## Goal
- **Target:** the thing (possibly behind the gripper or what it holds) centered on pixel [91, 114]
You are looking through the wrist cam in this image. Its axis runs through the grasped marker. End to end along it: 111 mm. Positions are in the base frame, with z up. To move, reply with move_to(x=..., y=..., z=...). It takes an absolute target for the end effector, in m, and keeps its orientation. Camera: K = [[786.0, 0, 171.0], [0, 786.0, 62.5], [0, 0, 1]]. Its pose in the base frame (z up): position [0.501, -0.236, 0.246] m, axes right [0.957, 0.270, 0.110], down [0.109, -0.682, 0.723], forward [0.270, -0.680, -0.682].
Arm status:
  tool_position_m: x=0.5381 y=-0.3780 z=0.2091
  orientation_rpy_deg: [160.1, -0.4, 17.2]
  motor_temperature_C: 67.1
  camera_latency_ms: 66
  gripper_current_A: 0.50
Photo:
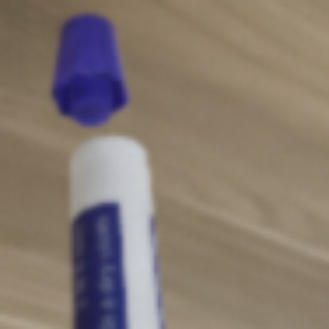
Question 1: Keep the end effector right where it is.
move_to(x=0.5381, y=-0.3780, z=0.2091)
